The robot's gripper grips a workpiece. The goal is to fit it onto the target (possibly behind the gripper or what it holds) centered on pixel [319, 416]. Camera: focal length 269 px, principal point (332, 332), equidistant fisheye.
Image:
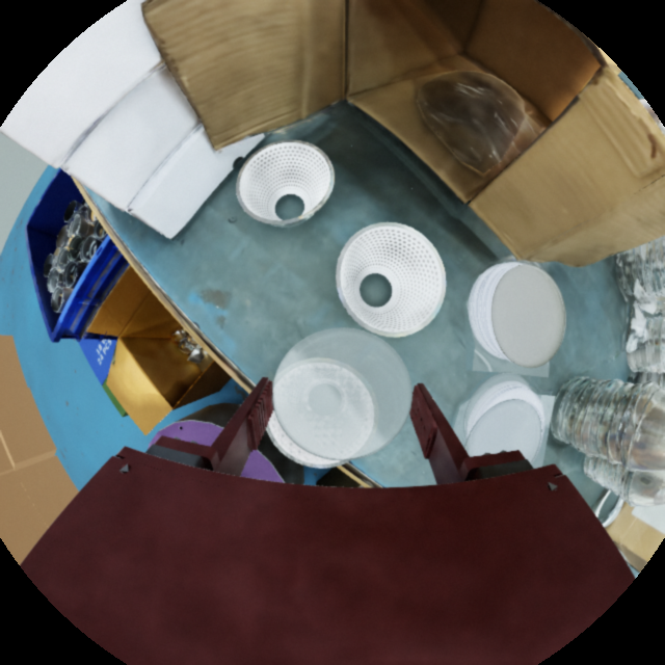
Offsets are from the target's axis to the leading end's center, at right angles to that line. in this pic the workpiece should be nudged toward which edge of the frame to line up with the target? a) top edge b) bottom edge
b
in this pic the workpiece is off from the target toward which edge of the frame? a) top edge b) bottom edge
a
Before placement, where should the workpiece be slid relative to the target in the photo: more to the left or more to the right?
It should be slid more to the left.
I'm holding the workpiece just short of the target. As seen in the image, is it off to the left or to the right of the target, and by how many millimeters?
To the right, 14.5 mm
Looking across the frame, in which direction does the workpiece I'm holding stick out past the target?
To the right.
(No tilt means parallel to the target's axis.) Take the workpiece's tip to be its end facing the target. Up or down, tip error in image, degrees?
Up 5°
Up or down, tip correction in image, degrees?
Down 5°
